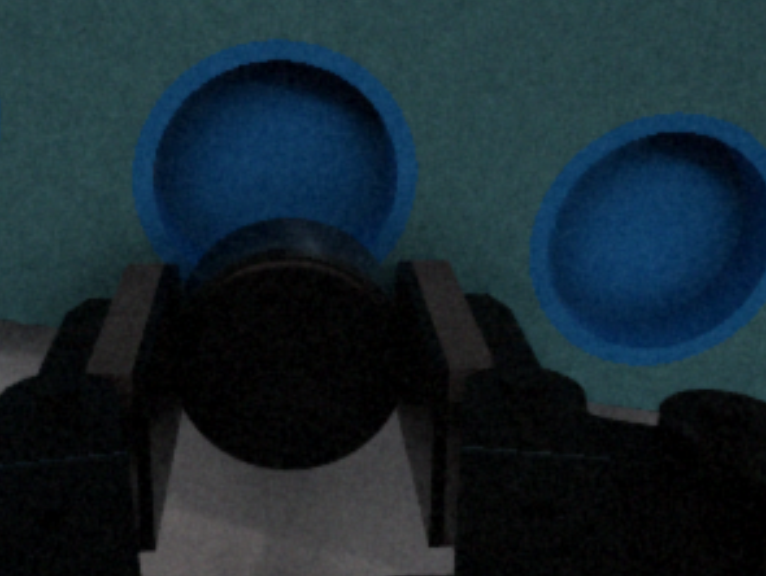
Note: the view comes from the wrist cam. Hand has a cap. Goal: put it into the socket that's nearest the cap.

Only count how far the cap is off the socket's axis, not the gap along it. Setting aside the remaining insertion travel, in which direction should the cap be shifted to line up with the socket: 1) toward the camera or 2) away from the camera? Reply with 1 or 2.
1
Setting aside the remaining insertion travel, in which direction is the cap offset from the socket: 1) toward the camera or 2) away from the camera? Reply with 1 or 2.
2
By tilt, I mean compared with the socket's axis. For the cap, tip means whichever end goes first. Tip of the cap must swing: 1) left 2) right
1
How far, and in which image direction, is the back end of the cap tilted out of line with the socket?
2° to the left
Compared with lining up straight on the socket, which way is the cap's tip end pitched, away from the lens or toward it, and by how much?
Away from the lens, 6°
